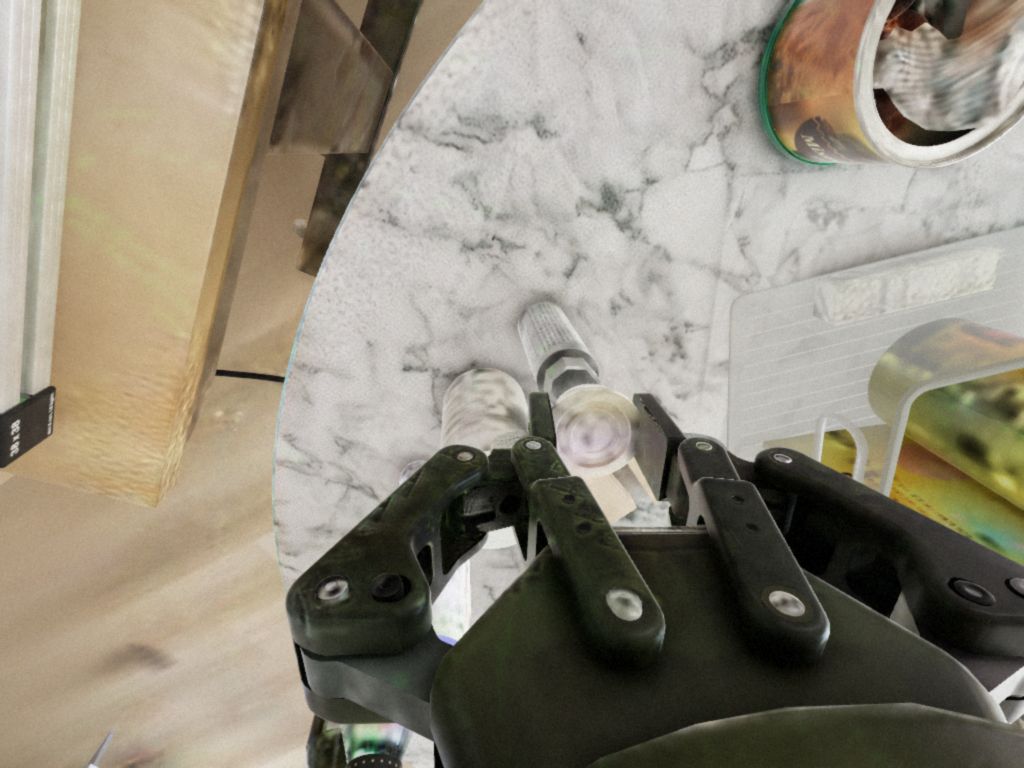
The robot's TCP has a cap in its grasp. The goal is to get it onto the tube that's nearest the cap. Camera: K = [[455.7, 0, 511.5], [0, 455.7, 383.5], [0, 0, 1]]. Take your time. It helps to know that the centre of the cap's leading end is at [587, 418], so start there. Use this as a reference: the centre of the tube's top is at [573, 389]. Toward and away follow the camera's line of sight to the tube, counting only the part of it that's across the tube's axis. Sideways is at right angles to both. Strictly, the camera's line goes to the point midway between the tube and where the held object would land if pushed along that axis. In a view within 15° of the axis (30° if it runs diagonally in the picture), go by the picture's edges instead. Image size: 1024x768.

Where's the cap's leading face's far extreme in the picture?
[602, 448]
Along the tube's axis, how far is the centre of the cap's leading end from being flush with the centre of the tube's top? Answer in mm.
26.1 mm
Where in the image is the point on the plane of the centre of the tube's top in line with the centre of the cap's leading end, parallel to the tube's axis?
[572, 386]
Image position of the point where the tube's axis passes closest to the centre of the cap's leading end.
[589, 421]
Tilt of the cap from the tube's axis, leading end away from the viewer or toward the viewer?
away
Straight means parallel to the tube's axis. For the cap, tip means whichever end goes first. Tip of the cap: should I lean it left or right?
Left.
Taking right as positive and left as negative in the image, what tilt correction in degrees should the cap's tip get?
-5°
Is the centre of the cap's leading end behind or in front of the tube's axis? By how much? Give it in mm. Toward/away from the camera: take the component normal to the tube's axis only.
in front, 1.7 mm
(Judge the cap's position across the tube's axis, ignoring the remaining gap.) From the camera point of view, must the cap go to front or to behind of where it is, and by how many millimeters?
To behind, 1.7 mm
